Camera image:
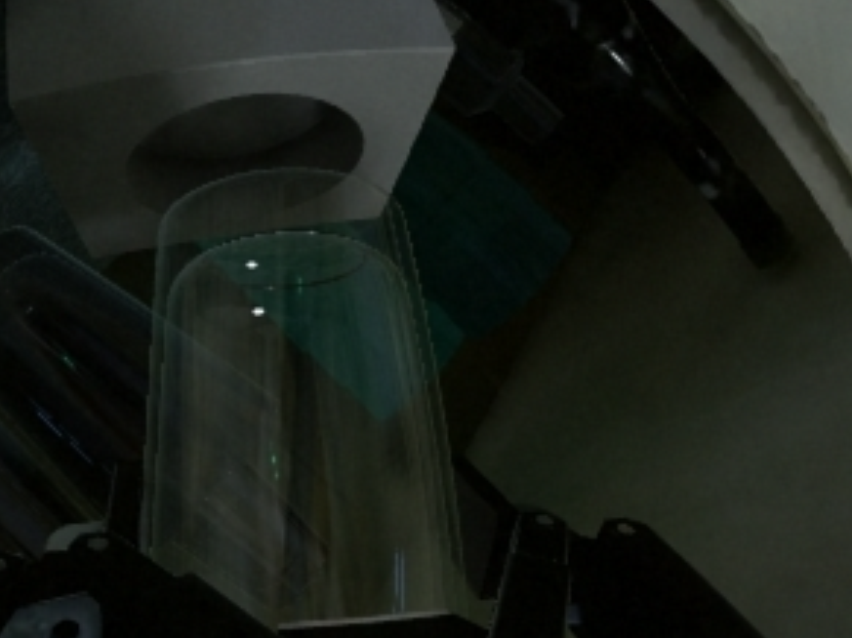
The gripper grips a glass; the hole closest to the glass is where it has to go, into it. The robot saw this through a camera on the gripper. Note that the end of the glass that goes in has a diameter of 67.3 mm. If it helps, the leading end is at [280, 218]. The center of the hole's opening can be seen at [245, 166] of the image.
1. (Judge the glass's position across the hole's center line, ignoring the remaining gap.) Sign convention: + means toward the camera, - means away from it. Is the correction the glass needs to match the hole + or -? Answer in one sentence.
The correction is -.

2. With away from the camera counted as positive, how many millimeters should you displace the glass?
5.5 mm

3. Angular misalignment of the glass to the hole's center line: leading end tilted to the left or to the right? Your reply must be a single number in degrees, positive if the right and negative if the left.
7

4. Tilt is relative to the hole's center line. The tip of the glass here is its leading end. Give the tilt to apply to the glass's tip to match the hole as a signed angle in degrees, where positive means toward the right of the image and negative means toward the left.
-7°

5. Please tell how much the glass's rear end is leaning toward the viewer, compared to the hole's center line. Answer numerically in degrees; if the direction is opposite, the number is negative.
-2

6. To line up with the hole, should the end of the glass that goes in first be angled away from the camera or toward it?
away

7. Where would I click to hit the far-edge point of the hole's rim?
[258, 216]

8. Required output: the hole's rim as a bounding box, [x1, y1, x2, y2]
[124, 93, 364, 221]

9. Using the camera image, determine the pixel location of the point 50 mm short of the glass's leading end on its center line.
[294, 408]

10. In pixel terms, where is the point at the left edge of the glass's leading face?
[166, 229]

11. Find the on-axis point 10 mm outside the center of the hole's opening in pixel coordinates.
[252, 196]

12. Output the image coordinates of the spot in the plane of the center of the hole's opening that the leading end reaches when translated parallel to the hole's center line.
[265, 152]

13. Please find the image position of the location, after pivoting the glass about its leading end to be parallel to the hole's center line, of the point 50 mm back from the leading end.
[317, 404]
